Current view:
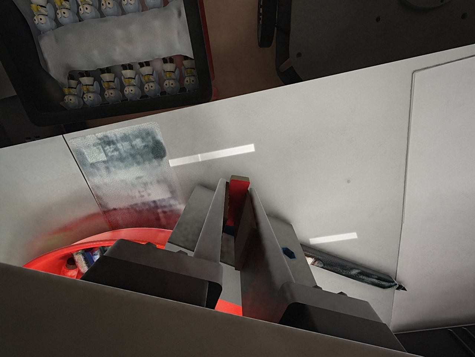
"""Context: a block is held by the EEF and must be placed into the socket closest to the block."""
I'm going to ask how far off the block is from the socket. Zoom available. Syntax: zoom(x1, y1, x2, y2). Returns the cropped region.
zoom(170, 150, 280, 260)
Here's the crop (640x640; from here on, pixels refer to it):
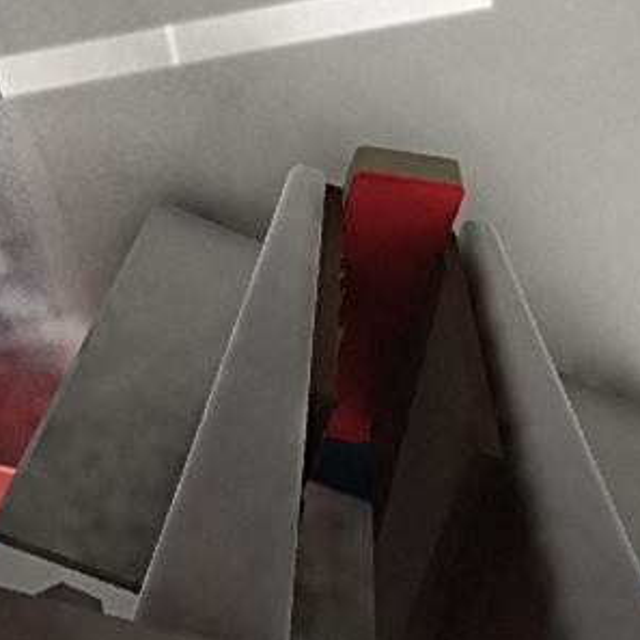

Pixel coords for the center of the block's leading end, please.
(318, 415)

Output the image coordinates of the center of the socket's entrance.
(340, 458)

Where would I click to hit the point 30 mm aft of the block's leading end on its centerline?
(397, 192)

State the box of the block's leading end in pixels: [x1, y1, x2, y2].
[270, 382, 362, 450]

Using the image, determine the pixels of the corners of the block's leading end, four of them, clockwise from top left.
(276, 382), (362, 406), (362, 450), (270, 425)

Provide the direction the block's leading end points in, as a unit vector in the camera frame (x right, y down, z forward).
[-0.31, 0.89, 0.32]

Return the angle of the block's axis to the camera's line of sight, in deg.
58 degrees

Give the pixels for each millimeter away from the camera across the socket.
4.8

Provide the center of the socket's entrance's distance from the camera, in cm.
14.0 cm

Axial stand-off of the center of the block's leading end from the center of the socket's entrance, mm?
2.5 mm

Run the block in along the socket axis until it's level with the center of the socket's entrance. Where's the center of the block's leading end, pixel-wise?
(309, 431)

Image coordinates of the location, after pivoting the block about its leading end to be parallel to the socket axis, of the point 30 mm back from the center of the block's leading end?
(428, 206)

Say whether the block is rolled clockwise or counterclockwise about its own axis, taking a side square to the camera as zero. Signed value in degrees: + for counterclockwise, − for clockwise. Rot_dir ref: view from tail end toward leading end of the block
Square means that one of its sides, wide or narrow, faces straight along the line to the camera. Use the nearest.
8

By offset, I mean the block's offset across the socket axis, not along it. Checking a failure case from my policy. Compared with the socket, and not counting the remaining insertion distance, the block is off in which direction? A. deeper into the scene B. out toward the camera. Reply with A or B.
A

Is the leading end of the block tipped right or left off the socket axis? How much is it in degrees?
right, 7 degrees

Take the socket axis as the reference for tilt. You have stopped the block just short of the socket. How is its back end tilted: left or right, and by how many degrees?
Left, 7°
